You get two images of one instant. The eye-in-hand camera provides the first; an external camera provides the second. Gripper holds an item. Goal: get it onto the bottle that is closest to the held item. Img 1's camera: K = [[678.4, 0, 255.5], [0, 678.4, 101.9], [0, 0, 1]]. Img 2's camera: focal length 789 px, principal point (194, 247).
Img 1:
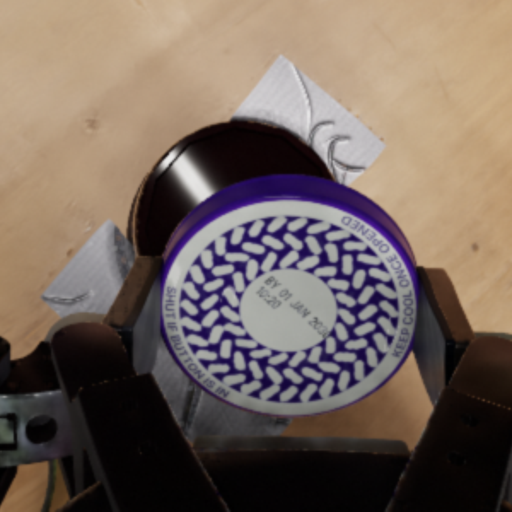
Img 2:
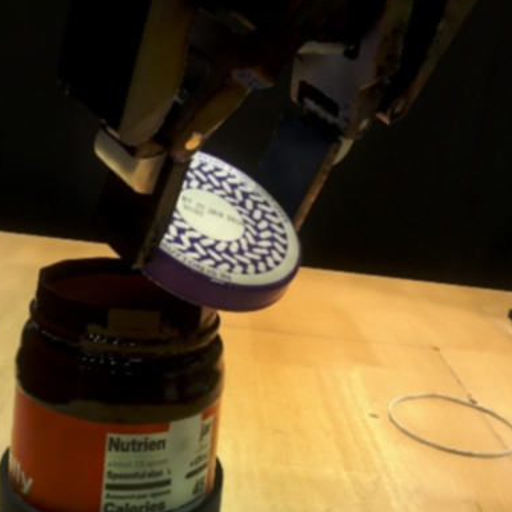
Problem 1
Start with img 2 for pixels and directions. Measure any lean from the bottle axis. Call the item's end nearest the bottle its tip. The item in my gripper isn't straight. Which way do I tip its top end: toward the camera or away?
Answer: Away from the camera.

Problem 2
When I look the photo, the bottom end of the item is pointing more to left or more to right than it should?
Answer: left

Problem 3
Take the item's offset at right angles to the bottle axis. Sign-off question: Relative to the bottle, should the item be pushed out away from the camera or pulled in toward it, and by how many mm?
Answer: Out away from the camera, 3.9 mm

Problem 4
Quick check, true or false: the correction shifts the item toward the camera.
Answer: False

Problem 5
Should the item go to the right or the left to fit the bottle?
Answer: It should go to the left.
